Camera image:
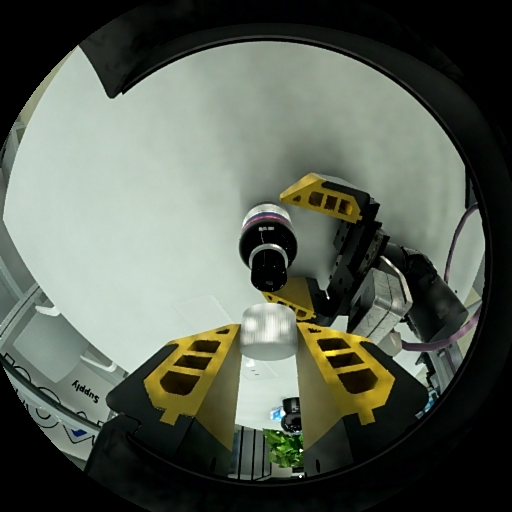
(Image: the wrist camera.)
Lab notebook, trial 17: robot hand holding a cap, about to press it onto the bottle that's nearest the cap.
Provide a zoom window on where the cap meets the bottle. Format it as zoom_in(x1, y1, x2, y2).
zoom_in(190, 220, 320, 350)
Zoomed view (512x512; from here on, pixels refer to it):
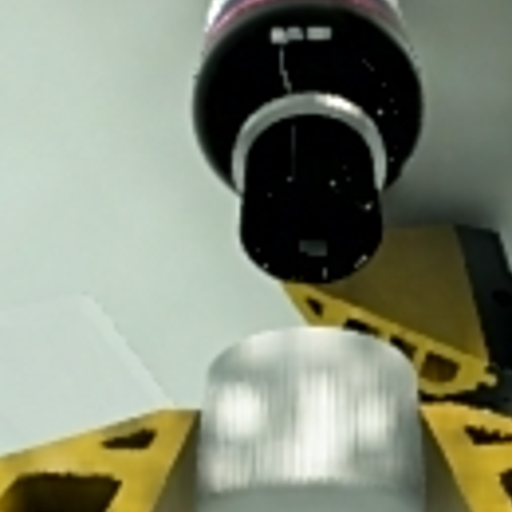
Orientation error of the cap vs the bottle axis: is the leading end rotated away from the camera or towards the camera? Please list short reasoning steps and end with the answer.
Leading end at (310, 385)
10 mm back along its center line: (310, 454)
If it were straight, that would be at (311, 448)
The difference has a component of 6.6 px away from the camera
At about 4.45 px/mm, that's 6.6 / 4.45 = 1.5 mm
Its rear end leans asin(1.5 / 10) = 9° that way, so its leading end points towards the camera
Answer: Towards
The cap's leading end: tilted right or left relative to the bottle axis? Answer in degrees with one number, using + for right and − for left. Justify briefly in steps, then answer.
Leading end at (310, 385)
10 mm back along its center line: (310, 454)
If it were straight, that would be at (311, 448)
The difference has a component of 1.1 px left
At about 8.22 px/mm, that's 1.1 / 8.22 = 0.1 mm
Its rear end leans asin(0.1 / 10) = 1° that way, so its leading end points right
Answer: +1
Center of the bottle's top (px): (310, 232)
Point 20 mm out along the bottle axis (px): (312, 323)
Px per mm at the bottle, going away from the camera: 4.8
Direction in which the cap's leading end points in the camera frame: [0.05, -0.66, 0.75]
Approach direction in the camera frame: [0.04, -0.54, 0.84]
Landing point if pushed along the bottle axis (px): (309, 235)
